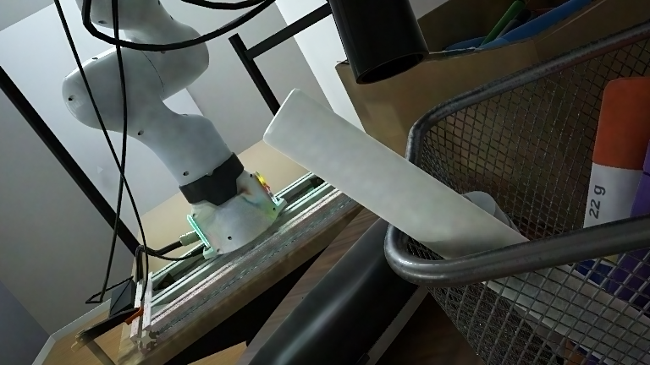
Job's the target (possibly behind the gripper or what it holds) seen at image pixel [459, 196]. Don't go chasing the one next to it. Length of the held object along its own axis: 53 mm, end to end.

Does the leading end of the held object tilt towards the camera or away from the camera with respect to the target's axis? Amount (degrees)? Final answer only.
Towards, 24°
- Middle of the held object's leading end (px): (392, 68)
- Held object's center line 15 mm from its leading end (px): (371, 11)
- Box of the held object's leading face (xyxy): [356, 50, 429, 84]
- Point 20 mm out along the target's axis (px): (432, 132)

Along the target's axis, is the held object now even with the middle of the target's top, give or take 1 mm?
No
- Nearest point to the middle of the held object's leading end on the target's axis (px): (402, 63)
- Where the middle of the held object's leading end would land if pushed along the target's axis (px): (451, 201)
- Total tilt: 25°
